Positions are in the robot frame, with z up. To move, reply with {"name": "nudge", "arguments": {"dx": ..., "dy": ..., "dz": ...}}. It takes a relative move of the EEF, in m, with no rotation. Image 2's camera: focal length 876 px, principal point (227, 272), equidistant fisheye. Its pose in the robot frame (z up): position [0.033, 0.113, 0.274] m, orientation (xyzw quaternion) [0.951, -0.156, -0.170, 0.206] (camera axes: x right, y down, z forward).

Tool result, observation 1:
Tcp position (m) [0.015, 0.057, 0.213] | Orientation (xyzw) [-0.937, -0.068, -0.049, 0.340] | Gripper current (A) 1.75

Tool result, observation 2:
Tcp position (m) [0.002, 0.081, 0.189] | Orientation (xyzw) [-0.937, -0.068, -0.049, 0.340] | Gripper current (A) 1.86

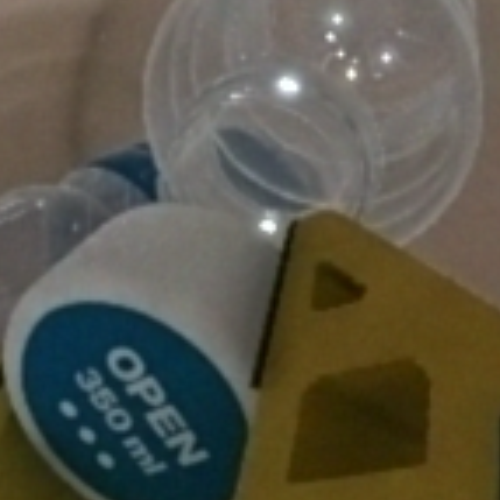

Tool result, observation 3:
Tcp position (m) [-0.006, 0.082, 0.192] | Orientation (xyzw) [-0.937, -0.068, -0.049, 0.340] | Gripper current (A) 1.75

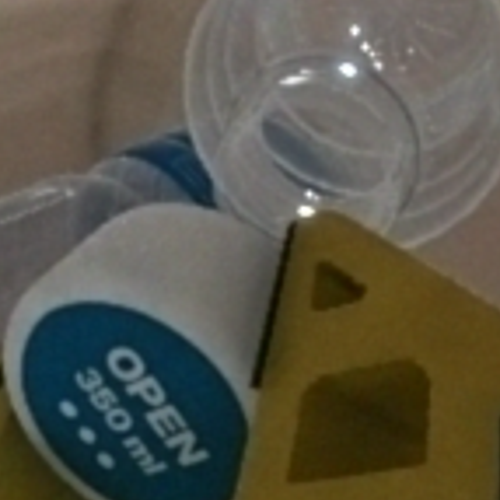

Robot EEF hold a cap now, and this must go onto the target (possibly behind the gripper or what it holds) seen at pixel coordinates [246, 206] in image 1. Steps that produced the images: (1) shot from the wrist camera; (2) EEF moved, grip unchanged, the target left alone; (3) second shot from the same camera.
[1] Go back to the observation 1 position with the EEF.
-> {"name": "nudge", "arguments": {"dx": 0.021, "dy": -0.025, "dz": 0.021}}
